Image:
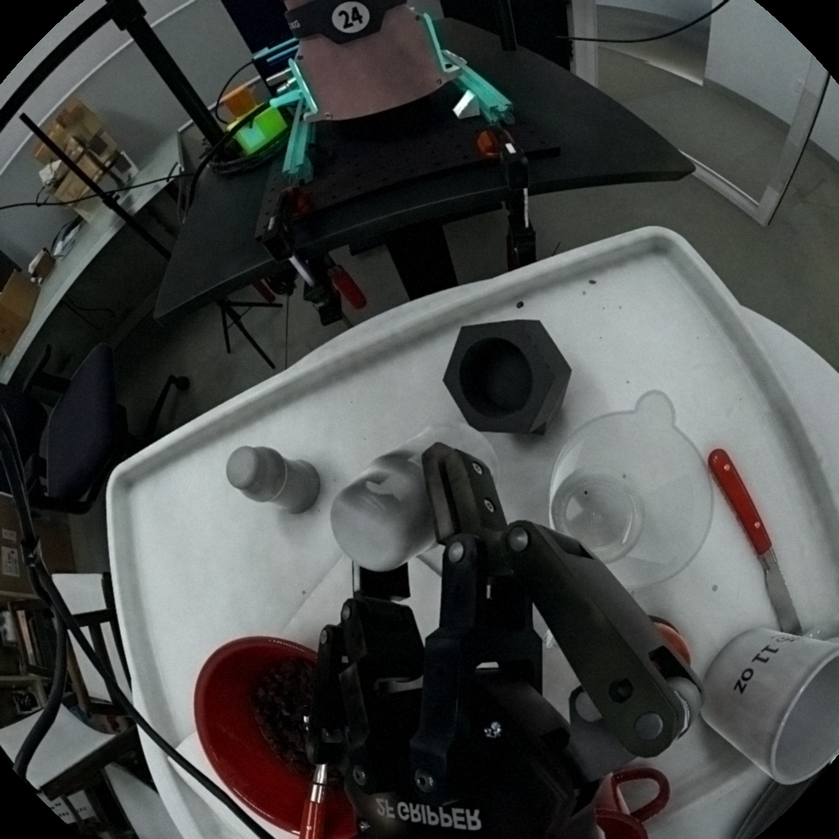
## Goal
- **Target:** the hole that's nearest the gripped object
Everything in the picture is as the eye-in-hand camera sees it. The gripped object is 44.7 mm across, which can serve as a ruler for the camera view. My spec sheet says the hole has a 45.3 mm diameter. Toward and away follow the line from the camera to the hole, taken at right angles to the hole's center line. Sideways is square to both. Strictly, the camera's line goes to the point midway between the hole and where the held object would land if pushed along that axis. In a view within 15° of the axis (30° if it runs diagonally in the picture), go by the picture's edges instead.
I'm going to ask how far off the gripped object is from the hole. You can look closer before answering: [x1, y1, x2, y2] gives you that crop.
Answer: [270, 290, 610, 630]
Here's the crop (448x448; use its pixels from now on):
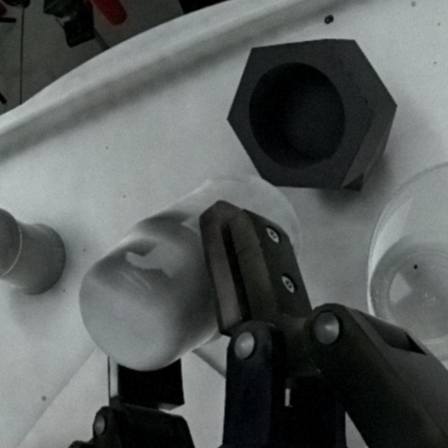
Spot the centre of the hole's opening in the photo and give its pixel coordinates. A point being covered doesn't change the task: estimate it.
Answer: [294, 116]
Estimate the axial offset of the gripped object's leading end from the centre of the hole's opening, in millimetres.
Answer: 48.0 mm
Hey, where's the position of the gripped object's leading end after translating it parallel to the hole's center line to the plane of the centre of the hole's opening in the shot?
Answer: [303, 197]
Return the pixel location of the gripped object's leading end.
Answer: [241, 234]
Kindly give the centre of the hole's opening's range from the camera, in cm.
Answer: 20.5 cm
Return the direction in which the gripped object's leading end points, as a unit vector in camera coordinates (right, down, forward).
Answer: [0.48, -0.19, 0.86]
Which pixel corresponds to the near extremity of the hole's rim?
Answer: [339, 94]
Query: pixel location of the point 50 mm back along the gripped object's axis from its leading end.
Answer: [165, 289]
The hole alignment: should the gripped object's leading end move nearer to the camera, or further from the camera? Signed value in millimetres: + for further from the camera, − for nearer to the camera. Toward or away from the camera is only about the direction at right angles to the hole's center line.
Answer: -12.2
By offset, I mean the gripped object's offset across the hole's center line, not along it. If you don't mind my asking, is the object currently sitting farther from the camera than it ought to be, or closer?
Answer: farther
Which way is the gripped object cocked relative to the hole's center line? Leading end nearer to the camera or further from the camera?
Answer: further
